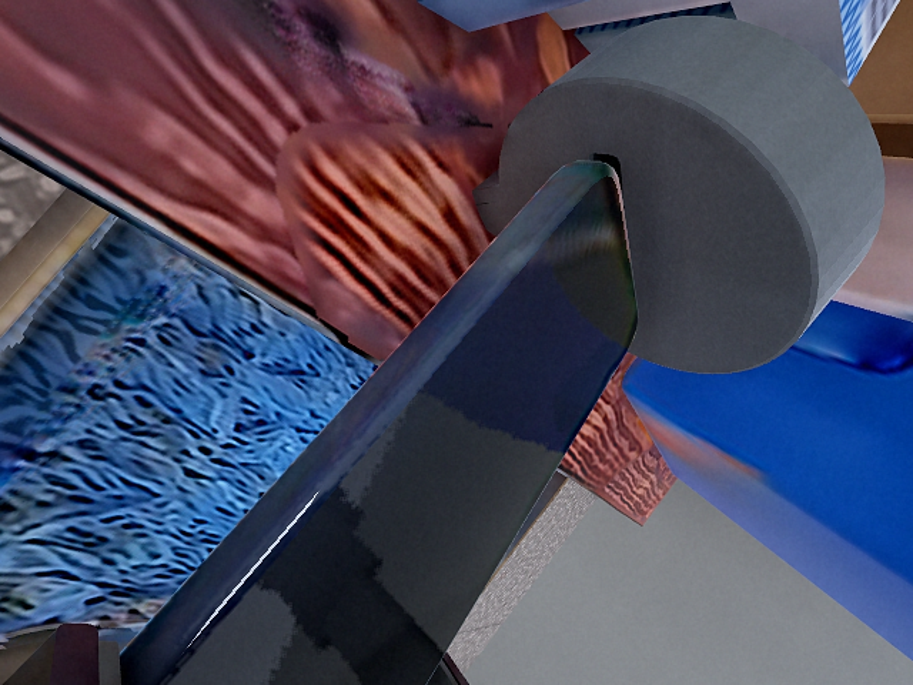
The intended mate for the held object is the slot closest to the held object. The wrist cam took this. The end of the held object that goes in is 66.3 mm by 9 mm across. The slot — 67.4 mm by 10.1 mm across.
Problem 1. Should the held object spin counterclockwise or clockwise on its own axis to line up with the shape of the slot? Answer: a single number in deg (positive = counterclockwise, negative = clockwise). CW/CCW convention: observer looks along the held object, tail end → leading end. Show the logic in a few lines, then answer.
Across its leading end, its midline runs from (602, 250) to (633, 256)
Matched to the slot, that would run from (602, 250) to (633, 255)
So it's rolled about 1° clockwise
Answer: 1
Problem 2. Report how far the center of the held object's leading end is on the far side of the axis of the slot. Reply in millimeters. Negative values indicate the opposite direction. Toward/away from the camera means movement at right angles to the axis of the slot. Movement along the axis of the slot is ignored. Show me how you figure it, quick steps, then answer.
Leading end at (617, 253), slot at (614, 254)
Gap along the axis ≈ 14.0 mm
Pushed straight in, it lands at (650, 220)
Its miss has a component of 49.3 px to the near side
Scale that way ≈ 2.37 px/mm
Offset = 49.3 / 2.37 = 20.8 mm
Answer: -20.8
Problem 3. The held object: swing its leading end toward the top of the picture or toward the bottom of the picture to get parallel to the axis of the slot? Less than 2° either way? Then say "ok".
Down
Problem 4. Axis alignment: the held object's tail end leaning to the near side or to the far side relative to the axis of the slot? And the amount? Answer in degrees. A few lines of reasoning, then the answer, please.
If it were straight, the held object would be seen about 54° from end-on
It's seen about 54° from end-on
Its tail end leans 54 - 54 = 0°
Answer: 0°
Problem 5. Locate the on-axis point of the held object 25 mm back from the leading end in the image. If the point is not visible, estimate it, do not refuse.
(566, 326)
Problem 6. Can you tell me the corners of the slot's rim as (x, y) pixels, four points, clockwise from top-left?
(587, 152), (619, 155), (634, 329), (611, 318)
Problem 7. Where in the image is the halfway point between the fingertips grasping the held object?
(298, 679)
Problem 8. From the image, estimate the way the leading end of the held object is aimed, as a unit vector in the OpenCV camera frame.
[0.59, -0.77, 0.24]
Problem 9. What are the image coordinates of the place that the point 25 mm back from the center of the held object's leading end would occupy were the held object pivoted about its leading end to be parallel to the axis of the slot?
(552, 315)
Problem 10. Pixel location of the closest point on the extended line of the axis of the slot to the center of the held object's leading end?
(585, 282)
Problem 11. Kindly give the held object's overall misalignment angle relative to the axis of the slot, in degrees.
10
